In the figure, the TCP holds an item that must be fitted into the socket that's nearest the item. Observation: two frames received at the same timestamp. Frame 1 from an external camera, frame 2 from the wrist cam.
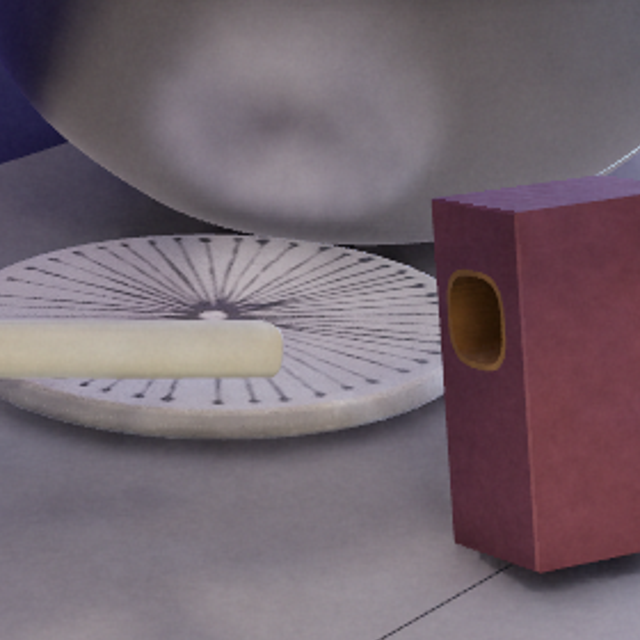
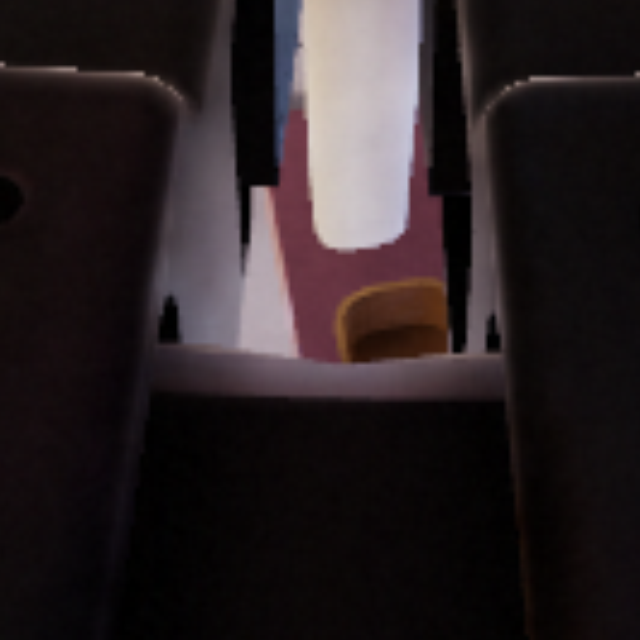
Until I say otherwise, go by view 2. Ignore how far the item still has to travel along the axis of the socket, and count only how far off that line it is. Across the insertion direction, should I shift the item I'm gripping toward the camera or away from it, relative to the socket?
I should shift it away from the camera.

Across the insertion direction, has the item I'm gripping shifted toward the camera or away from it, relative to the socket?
It has shifted toward the camera.

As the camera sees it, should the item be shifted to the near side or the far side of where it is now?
the far side

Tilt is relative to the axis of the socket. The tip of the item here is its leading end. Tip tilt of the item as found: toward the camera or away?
As found, the tip is tilted 7° away from the camera.

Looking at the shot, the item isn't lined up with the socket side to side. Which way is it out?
Left
